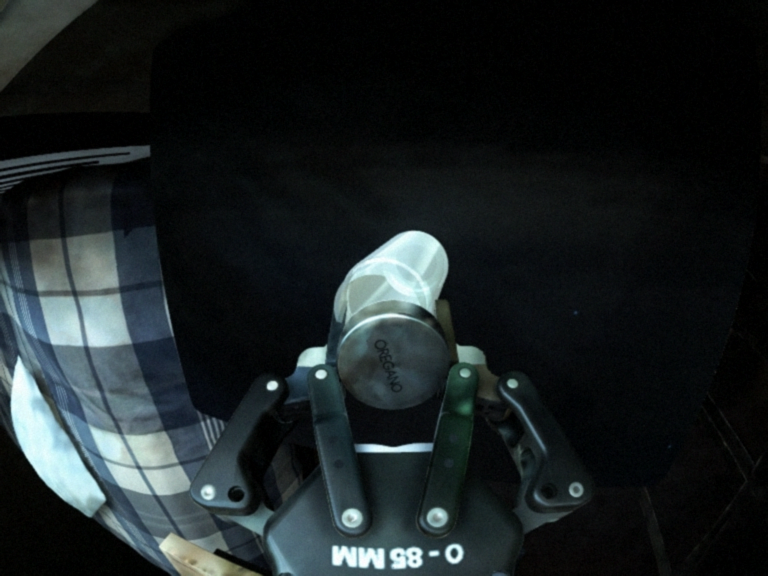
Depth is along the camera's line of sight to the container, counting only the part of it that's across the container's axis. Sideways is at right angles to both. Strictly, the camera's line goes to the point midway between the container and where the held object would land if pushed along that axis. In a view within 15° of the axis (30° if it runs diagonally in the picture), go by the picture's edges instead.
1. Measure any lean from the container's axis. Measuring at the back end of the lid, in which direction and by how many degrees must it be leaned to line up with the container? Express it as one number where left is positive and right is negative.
+15°
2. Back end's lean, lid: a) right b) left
a
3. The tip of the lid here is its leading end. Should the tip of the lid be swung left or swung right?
It should be swung right.
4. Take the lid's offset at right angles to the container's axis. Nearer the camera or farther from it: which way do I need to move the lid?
Nearer the camera.
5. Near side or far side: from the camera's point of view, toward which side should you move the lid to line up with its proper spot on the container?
Near side
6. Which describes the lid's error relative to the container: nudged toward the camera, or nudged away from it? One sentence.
It's nudged away from the camera.
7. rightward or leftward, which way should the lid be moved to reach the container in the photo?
leftward
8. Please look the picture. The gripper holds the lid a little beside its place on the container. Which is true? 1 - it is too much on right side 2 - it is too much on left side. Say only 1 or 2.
1
